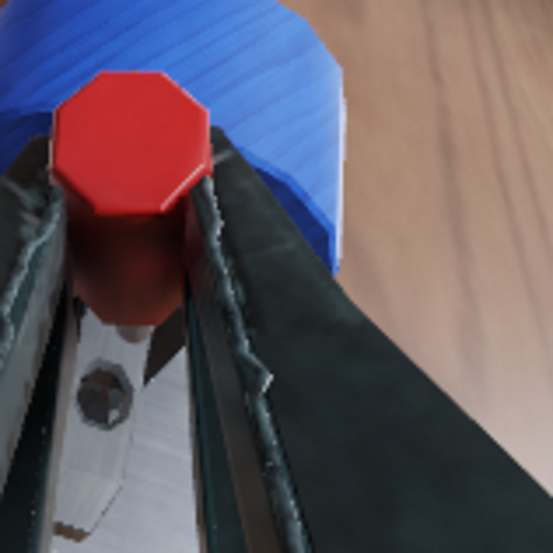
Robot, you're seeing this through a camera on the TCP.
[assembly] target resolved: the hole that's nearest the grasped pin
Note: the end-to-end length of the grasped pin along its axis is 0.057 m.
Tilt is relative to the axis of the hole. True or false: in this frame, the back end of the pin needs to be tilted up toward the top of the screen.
True
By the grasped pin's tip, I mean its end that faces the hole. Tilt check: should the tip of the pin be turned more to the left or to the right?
left
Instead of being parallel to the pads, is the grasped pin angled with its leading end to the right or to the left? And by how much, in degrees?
0 degrees
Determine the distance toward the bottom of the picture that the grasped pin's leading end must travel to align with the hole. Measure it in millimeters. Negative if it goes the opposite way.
4.6
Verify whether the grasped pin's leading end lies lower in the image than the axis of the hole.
no
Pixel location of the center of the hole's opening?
(102, 393)
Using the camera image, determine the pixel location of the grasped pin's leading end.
(135, 335)
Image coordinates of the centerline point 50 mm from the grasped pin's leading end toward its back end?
(131, 169)
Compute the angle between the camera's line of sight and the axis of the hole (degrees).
21 degrees
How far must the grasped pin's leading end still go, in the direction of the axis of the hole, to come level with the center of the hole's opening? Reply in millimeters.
10.5 mm
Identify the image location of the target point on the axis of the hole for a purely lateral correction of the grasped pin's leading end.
(122, 370)
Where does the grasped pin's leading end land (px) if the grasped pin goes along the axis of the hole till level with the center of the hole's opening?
(115, 359)
